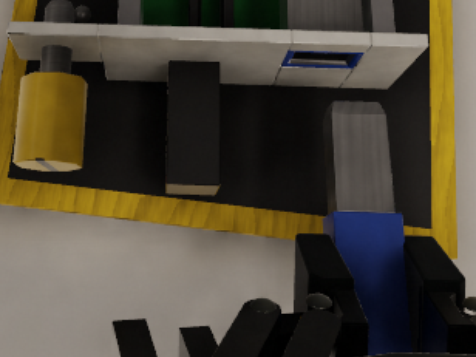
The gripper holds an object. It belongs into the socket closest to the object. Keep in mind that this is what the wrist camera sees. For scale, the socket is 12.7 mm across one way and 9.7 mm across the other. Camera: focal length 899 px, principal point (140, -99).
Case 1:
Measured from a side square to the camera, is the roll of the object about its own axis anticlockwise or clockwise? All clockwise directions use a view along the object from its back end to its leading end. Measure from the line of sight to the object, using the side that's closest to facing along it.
Clockwise
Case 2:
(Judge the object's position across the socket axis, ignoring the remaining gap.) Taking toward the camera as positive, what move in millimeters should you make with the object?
-3.3 mm
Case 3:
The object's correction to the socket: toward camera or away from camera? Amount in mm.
Away from camera, 3.3 mm.
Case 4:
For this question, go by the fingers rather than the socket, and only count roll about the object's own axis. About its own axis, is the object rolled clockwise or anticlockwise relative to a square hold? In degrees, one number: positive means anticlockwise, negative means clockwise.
-1
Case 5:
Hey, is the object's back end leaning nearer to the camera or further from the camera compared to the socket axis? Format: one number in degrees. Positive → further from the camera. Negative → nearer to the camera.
0
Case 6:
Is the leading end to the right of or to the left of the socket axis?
Right
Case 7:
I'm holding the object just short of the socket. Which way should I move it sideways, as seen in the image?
Left.
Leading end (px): (352, 105)
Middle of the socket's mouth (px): (321, 60)
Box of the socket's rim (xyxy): [289, 52, 356, 67]
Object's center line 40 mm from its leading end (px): (367, 304)
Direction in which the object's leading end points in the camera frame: [0.03, -0.90, 0.44]
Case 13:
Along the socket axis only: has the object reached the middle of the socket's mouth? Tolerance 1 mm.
No
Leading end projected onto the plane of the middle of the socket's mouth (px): (349, 55)
